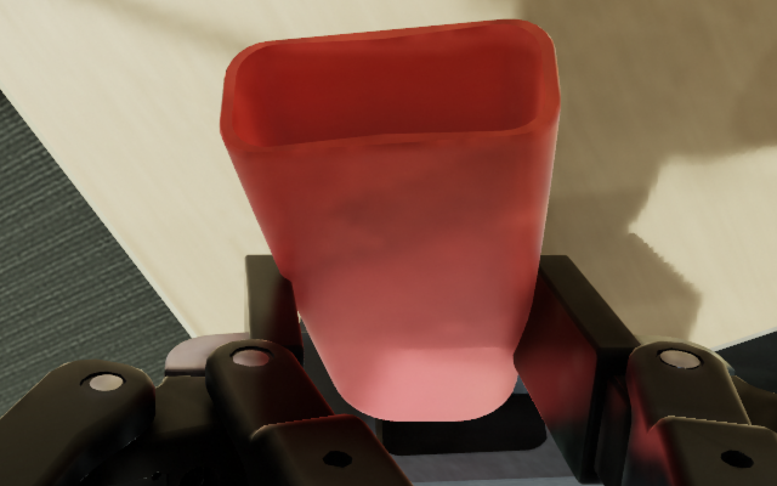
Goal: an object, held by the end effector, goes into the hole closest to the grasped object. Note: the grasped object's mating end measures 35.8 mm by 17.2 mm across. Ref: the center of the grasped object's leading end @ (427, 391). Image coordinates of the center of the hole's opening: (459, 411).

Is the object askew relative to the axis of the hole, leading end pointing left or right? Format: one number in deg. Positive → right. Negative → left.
-1

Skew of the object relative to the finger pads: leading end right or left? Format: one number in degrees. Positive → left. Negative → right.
-13

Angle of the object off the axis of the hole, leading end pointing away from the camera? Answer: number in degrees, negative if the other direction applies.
4

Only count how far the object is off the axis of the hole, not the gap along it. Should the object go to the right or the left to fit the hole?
It should go to the right.

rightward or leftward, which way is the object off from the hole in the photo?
leftward

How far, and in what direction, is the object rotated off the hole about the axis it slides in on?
2 degrees clockwise
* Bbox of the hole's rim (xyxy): [374, 369, 549, 455]
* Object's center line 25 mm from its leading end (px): (420, 343)
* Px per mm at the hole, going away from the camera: 4.1
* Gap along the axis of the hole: 13.0 mm
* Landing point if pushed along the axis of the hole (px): (432, 415)
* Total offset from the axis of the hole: 6.2 mm
